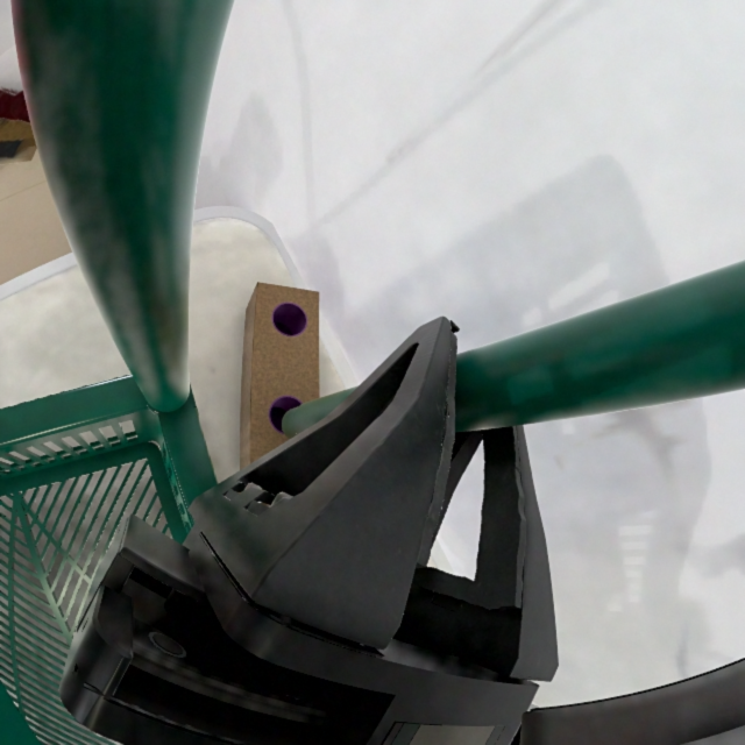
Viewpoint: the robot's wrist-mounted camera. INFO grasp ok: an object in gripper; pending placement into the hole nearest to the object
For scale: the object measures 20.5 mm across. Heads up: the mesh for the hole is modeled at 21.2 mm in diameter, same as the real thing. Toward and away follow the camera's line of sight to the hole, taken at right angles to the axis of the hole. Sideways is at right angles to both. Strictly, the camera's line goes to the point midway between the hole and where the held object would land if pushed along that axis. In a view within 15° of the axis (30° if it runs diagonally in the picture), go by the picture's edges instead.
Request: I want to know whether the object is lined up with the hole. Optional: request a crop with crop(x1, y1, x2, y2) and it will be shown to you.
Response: crop(220, 390, 340, 510)
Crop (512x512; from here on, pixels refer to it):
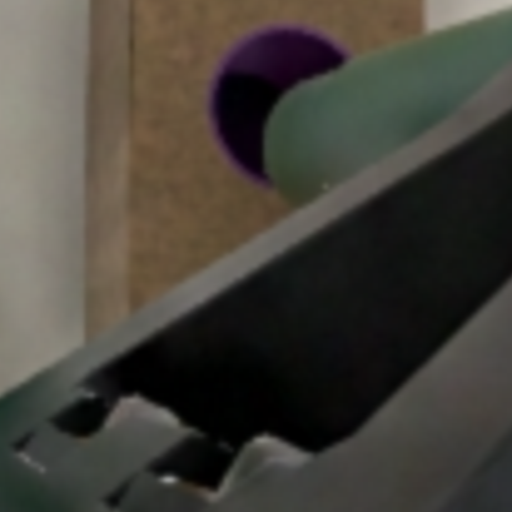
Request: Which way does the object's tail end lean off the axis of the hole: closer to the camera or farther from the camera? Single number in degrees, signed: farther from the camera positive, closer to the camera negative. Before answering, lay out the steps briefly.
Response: Leading end at (332, 149)
20 mm back along its center line: (394, 138)
If it were straight, that would be at (381, 124)
The difference has a component of 4.8 px farther from the camera
At about 8.22 px/mm, that's 4.8 / 8.22 = 0.6 mm
Its tail end leans asin(0.6 / 20) = 2° that way, so its leading end points closer to the camera
Answer: 2
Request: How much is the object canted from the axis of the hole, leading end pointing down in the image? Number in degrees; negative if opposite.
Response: -6
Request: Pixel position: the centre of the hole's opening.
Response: (291, 107)
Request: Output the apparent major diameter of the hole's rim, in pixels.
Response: 159 px
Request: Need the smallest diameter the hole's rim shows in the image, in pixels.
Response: 149 px
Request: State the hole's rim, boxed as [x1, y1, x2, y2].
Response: [214, 30, 366, 186]
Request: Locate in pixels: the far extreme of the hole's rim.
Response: (355, 71)
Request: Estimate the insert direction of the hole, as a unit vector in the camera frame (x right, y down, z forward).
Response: [-0.45, 0.27, 0.85]
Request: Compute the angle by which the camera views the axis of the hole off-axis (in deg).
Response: 18°
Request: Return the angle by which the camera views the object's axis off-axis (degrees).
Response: 21°
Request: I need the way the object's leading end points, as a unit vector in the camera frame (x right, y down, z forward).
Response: [-0.53, 0.19, 0.83]
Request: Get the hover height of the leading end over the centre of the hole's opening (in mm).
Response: 16.1 mm
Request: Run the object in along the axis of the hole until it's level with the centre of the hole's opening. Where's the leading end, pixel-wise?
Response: (298, 166)
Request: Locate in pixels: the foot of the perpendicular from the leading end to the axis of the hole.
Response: (324, 86)
